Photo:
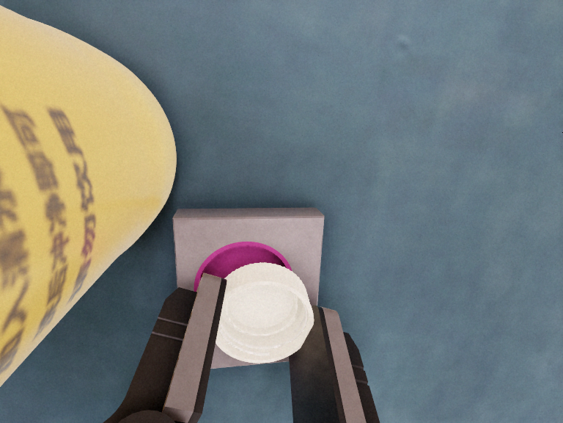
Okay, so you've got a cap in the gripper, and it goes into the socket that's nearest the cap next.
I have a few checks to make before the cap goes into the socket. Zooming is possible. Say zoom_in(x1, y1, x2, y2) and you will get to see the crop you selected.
zoom_in(160, 170, 400, 410)
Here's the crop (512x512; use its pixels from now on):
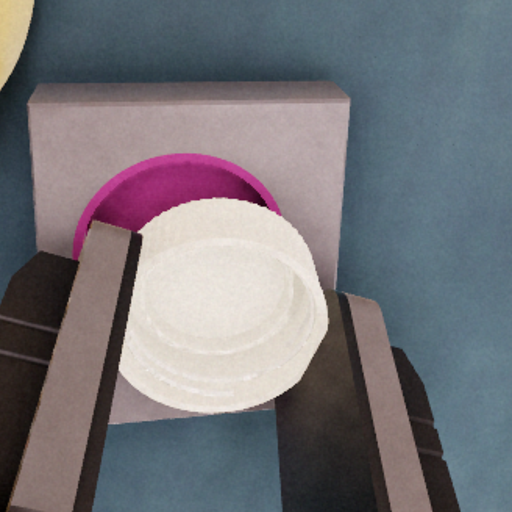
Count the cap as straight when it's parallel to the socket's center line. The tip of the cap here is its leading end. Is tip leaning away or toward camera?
toward
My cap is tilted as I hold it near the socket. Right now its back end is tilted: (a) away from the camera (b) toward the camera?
a
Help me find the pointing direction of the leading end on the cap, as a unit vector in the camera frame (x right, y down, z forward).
[-0.08, -0.39, 0.92]
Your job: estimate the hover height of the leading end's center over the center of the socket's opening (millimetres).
7.3 mm
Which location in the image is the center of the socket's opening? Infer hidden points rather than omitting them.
(182, 252)
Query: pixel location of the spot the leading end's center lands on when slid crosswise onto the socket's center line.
(184, 277)
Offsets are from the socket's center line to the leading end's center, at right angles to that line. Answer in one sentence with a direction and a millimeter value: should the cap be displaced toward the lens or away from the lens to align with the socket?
It should be displaced 1.0 mm toward the lens.
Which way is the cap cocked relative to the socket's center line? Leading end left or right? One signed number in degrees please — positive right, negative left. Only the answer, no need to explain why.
5.0
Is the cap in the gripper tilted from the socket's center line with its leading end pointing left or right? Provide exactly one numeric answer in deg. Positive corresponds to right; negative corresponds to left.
5.0
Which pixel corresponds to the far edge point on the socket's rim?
(194, 333)
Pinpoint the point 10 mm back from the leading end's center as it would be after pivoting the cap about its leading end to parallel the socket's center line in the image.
(224, 319)
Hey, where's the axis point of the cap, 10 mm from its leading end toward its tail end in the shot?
(218, 326)
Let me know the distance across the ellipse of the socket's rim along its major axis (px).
196 px
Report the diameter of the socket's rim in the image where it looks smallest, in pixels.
171 px
